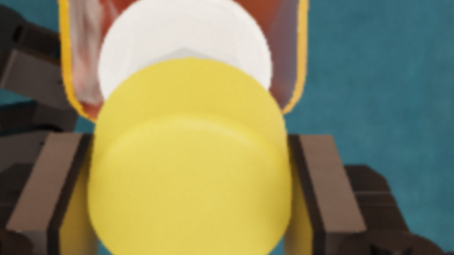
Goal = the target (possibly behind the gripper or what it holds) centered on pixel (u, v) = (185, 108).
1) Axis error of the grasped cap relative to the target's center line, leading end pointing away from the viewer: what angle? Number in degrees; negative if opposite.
-8
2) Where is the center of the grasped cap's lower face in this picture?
(190, 141)
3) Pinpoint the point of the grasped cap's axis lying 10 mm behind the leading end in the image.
(190, 177)
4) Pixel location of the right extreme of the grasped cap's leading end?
(286, 140)
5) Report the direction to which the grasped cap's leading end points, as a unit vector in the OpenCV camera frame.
[-0.01, -0.44, 0.90]
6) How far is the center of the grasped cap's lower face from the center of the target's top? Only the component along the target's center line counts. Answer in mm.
13.4 mm
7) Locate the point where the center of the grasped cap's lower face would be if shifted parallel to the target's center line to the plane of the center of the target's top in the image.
(189, 108)
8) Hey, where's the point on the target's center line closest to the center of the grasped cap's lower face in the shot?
(186, 141)
